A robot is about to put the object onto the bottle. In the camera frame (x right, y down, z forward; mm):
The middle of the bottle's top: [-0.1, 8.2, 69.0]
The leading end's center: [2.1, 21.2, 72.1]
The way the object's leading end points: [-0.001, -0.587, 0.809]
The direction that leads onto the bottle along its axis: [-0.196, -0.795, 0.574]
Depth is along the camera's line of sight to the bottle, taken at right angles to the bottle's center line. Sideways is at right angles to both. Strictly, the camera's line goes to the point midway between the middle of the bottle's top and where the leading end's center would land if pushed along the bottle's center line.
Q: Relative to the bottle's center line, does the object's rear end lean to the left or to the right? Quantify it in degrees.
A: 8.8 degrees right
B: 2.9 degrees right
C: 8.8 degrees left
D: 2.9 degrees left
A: C
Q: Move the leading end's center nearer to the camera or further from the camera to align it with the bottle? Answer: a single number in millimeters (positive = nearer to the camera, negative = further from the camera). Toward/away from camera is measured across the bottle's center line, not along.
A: 10.2
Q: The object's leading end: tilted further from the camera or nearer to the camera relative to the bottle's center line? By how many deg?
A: further, 19.5 degrees
